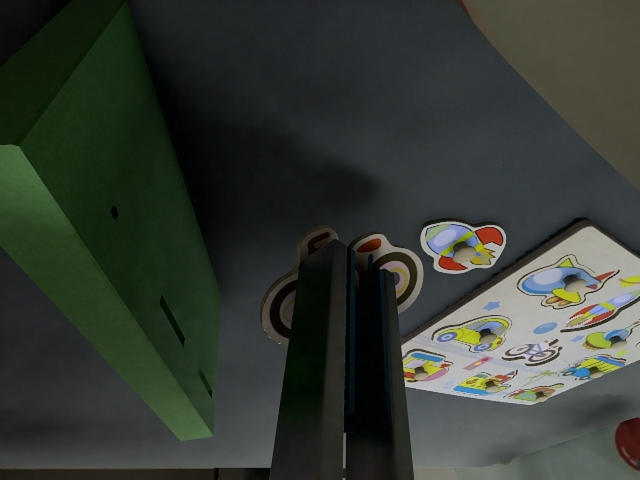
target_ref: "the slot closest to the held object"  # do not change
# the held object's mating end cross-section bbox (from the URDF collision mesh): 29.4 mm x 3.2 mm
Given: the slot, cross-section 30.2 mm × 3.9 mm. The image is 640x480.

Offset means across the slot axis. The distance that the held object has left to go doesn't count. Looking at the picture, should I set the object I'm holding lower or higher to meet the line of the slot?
higher
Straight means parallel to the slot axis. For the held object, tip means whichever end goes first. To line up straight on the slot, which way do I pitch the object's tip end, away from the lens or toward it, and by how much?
Away from the lens, 13°
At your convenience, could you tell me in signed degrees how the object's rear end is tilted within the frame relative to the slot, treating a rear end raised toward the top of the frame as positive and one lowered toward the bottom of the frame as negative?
+8°
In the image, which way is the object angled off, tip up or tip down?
Tip down
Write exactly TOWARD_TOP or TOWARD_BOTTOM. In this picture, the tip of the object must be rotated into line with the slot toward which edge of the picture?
TOWARD_TOP
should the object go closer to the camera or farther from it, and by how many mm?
closer to the camera, 2.7 mm
